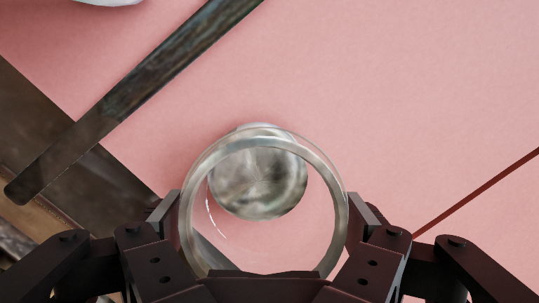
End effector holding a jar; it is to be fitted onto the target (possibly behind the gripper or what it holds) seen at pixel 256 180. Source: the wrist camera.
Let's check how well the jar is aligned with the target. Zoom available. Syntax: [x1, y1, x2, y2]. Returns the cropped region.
[160, 33, 430, 303]
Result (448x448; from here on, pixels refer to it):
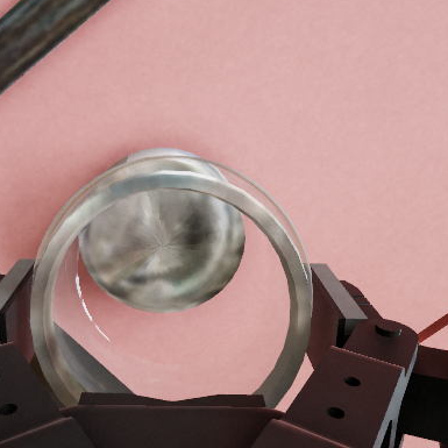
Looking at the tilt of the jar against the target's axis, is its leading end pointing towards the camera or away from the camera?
Away
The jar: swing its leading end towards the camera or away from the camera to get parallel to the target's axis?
Towards
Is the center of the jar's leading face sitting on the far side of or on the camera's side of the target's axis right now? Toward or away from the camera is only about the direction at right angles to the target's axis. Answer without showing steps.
Camera's side
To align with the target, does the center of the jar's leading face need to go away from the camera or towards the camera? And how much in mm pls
3.8 mm away
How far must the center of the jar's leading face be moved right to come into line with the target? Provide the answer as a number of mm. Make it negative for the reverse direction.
-5.7
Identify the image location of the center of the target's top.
[160, 245]
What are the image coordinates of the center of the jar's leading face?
[174, 269]
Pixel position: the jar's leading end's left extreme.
[73, 262]
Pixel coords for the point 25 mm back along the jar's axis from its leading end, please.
[173, 283]
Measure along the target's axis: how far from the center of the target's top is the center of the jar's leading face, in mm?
27.7 mm
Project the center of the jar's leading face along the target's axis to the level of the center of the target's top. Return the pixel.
[175, 237]
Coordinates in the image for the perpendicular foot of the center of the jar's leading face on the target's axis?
[157, 277]
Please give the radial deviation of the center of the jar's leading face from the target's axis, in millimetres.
6.9
